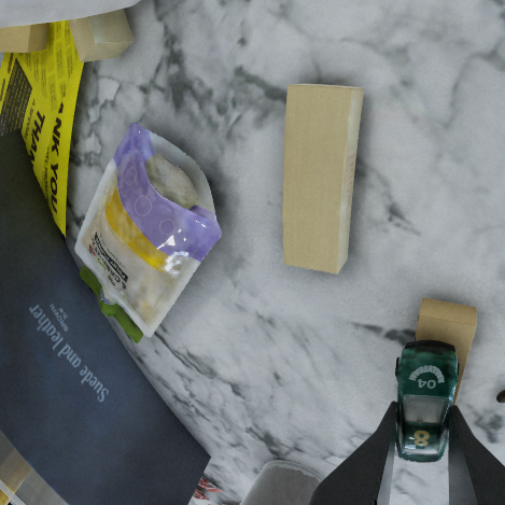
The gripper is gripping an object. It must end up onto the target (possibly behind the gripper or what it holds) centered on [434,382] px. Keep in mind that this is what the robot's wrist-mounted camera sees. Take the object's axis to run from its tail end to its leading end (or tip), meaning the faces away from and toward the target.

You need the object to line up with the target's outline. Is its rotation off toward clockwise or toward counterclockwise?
It's off toward counterclockwise.
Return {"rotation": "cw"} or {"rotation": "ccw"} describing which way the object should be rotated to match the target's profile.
{"rotation": "cw"}
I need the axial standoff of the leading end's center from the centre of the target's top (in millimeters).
3.6 mm
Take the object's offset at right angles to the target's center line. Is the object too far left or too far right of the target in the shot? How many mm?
Left, 3.9 mm
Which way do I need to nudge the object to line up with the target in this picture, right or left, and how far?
Right, 3.9 mm
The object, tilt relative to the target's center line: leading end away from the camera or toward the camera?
away
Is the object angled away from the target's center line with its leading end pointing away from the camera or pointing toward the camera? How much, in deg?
away, 3°
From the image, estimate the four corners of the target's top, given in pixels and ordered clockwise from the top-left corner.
[417, 313], [477, 324], [446, 434], [400, 425]
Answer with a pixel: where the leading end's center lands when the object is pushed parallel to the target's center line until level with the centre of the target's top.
[425, 387]
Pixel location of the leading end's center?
[424, 392]
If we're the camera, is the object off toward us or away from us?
away from us
